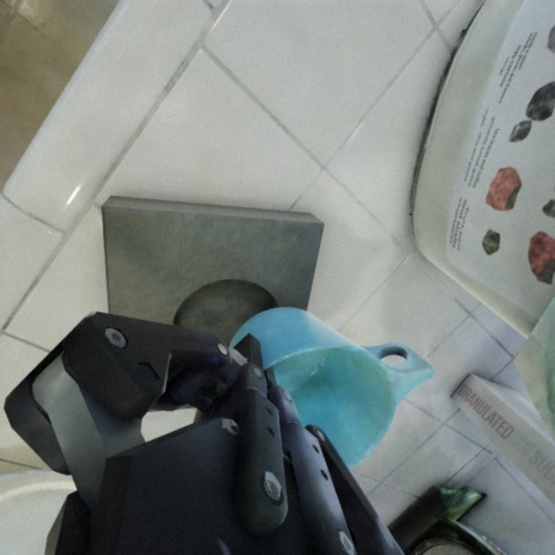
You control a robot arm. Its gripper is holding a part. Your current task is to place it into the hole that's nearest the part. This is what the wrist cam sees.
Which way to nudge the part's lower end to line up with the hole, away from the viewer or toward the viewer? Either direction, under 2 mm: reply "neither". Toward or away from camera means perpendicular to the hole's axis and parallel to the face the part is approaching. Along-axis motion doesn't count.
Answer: Toward

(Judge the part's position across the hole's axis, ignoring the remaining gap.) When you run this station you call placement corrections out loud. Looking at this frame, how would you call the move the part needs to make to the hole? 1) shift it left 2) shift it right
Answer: 1

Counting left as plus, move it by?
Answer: 27.0 mm

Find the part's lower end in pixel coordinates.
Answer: (277, 349)

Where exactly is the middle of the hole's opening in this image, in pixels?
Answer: (229, 328)

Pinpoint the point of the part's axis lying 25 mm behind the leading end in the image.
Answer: (287, 374)

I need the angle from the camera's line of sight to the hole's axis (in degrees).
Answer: 34

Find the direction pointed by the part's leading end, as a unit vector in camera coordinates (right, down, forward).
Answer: [-0.26, -0.42, 0.87]

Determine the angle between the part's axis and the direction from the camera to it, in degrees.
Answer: 40

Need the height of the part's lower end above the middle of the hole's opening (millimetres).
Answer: 23.4

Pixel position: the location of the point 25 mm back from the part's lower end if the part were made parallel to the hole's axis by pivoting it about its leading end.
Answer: (287, 374)

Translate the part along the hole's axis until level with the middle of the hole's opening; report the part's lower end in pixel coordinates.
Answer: (269, 330)
